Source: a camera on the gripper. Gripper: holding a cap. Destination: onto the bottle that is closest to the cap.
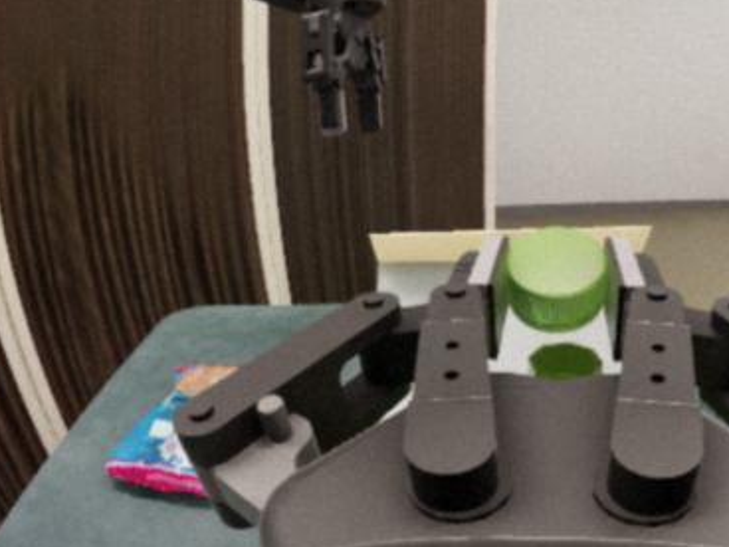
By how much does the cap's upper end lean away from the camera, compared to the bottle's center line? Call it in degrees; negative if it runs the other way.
-25
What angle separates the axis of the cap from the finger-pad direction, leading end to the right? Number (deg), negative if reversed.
0
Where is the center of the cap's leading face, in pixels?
(556, 294)
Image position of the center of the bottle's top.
(565, 360)
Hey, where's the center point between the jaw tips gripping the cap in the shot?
(556, 274)
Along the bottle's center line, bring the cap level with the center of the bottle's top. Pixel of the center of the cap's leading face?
(553, 359)
